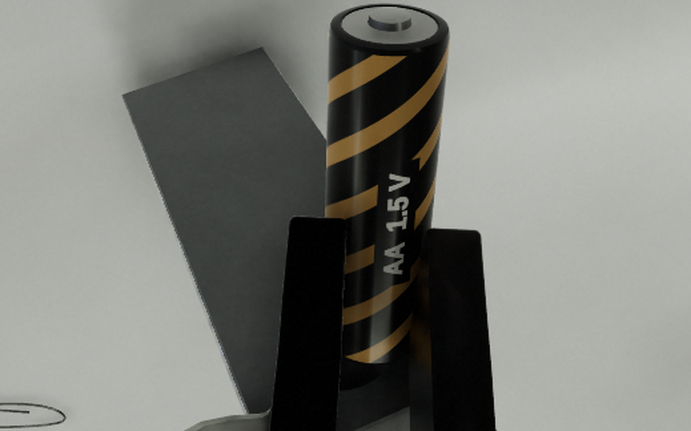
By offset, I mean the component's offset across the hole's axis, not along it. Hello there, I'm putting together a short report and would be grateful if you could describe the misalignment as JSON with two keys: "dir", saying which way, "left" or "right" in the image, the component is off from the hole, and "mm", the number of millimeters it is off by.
{"dir": "right", "mm": 4.6}
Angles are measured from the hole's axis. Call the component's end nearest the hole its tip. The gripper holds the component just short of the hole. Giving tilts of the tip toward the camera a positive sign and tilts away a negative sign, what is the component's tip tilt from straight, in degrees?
+7°
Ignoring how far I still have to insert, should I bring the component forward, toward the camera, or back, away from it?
I should bring it back.
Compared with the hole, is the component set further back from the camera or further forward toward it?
Further forward
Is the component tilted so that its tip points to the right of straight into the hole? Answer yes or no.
no
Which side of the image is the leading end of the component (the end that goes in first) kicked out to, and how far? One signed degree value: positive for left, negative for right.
10°
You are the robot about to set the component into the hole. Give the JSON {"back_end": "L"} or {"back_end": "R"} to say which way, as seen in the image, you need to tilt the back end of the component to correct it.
{"back_end": "L"}
